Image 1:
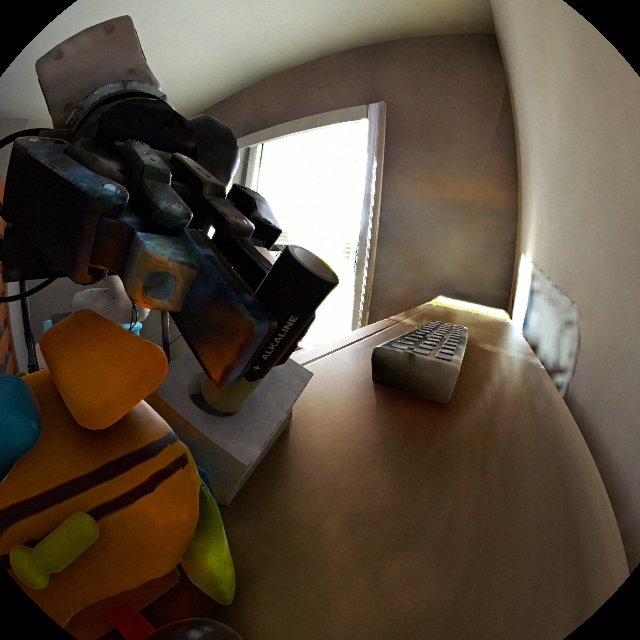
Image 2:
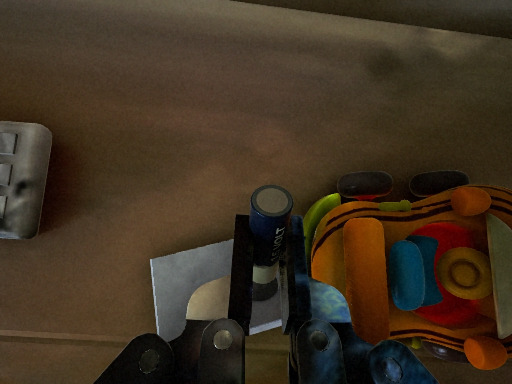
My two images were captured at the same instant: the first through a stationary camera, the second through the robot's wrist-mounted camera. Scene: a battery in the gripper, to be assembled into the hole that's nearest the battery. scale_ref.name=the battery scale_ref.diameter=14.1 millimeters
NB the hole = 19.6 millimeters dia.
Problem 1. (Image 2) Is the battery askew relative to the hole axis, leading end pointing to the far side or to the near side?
near side

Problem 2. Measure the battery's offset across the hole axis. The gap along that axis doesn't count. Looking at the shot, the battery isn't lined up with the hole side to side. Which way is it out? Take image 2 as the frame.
Right

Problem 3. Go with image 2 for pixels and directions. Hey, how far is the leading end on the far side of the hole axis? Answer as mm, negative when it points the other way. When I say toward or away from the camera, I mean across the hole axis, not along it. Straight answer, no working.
+3
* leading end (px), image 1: [221, 395]
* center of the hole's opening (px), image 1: [216, 393]
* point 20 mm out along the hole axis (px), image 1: [235, 345]
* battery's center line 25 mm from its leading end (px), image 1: [257, 341]
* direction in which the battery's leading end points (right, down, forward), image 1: [-0.58, 0.70, 0.42]
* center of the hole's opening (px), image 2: [258, 279]
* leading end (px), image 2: [261, 270]
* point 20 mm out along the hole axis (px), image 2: [260, 265]
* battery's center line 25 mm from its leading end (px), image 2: [266, 241]
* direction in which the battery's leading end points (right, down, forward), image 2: [-0.05, 0.65, 0.76]
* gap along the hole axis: 3 mm
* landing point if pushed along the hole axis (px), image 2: [261, 272]
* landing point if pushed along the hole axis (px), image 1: [219, 401]

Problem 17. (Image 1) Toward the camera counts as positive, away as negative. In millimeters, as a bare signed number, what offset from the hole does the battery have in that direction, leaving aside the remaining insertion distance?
3

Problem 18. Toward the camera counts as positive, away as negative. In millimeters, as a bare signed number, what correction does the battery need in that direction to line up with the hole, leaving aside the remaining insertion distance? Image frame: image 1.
-3
